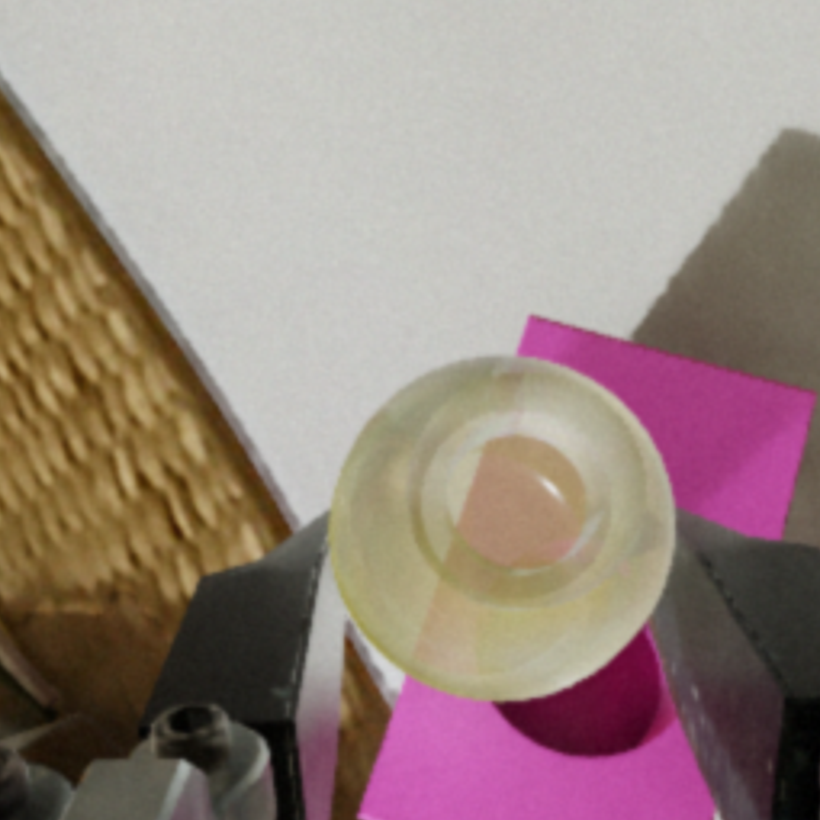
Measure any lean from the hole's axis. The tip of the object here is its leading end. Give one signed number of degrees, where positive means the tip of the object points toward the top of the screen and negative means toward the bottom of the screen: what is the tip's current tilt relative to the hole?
13.0
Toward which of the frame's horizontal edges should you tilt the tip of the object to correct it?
Toward the bottom edge
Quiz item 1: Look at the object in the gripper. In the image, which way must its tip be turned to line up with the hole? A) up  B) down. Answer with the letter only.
B
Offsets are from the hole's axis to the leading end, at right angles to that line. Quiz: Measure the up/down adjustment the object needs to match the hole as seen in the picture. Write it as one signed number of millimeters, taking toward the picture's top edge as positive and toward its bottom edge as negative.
-13 mm
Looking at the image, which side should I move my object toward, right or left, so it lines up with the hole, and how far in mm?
Right, 19 mm
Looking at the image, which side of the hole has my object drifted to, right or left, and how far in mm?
Left, 19 mm
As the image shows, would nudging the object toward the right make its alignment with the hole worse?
No
